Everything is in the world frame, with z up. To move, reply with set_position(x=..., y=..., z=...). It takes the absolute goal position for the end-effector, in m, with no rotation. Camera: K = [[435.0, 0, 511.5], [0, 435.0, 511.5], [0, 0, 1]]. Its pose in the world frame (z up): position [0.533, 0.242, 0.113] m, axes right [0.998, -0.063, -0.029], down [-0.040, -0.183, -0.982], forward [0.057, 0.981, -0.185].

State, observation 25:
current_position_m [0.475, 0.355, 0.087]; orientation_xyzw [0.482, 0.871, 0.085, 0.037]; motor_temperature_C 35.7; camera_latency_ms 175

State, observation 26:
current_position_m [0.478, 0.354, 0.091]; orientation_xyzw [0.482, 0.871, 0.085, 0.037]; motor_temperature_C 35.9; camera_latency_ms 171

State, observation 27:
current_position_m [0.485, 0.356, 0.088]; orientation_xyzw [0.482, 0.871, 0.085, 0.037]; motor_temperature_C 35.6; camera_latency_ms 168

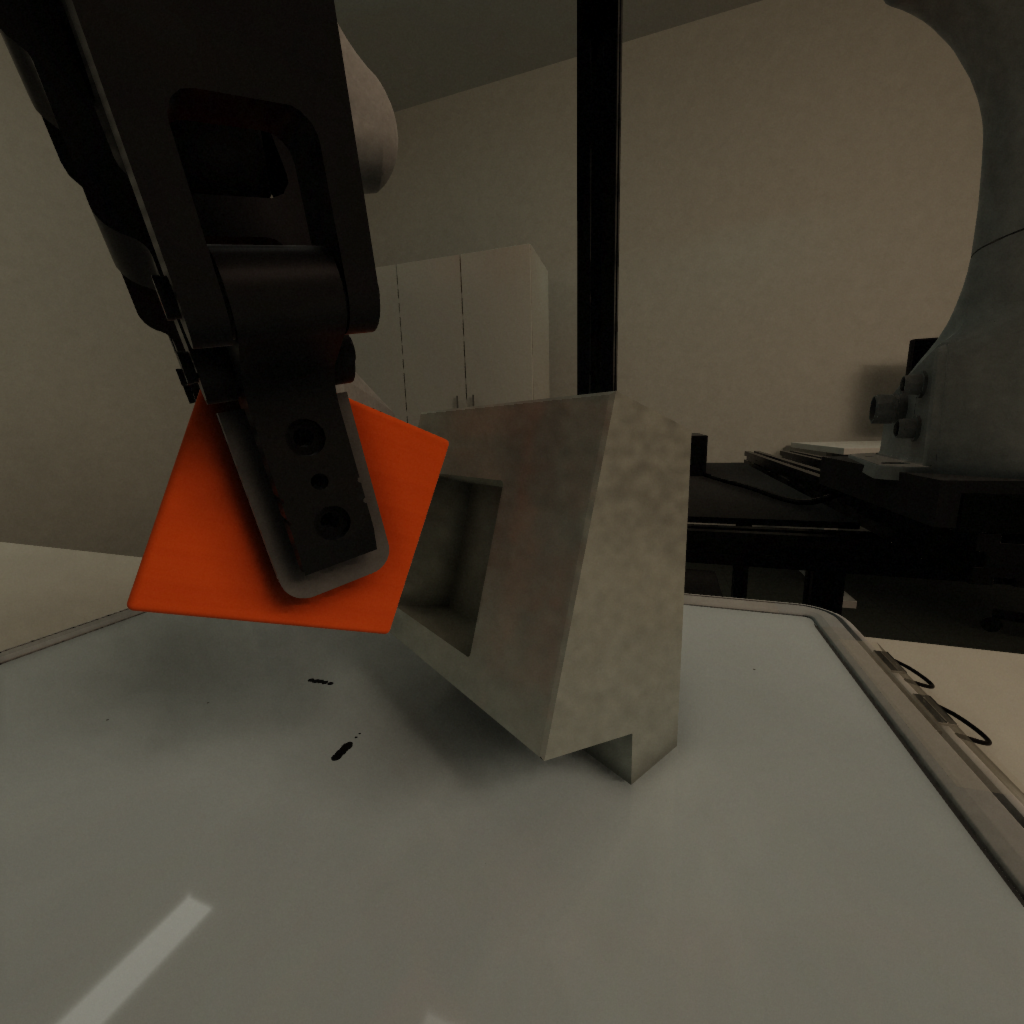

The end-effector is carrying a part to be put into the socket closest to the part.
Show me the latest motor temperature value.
35.6 C
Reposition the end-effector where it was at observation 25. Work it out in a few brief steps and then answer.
Now at [0.485, 0.356, 0.088]
Move by [-0.010, -0.001, -0.001]
x: 0.485 - 0.010 = 0.475
y: 0.356 - 0.001 = 0.355
z: 0.088 - 0.001 = 0.087
So: set_position(x=0.475, y=0.355, z=0.087)
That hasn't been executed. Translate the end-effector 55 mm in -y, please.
set_position(x=0.485, y=0.301, z=0.088)
